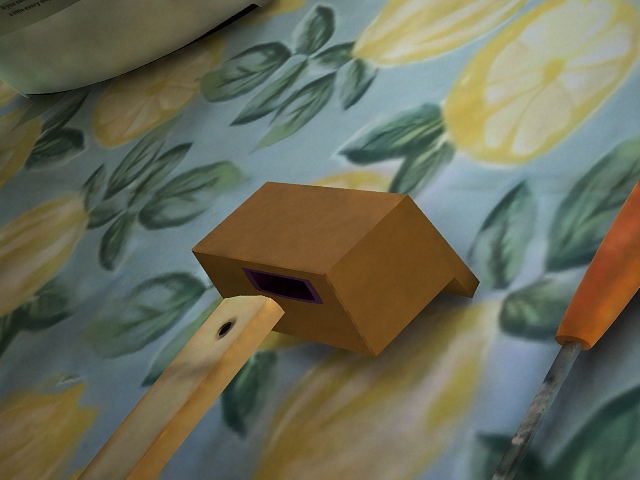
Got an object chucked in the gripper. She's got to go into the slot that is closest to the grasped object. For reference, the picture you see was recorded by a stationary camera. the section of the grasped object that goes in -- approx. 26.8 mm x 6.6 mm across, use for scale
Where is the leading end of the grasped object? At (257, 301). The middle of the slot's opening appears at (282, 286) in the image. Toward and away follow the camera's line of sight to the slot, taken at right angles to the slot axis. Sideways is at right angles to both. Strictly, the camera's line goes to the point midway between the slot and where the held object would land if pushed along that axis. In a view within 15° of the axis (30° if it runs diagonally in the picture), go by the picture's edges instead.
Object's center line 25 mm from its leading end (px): (203, 369)
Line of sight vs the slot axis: 68°
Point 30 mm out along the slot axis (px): (206, 357)
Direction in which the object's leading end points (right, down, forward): [0.57, -0.71, 0.41]
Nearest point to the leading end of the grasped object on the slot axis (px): (262, 304)
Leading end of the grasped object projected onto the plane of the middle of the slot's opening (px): (277, 283)

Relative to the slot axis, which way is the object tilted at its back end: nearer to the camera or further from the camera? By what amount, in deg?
0°

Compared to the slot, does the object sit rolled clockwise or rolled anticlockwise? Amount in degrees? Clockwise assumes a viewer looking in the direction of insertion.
7° anticlockwise

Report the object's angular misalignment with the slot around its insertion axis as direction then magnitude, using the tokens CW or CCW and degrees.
CCW 7

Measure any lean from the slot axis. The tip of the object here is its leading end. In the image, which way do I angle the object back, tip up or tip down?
Tip down

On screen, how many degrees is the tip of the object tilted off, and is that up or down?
7°, up
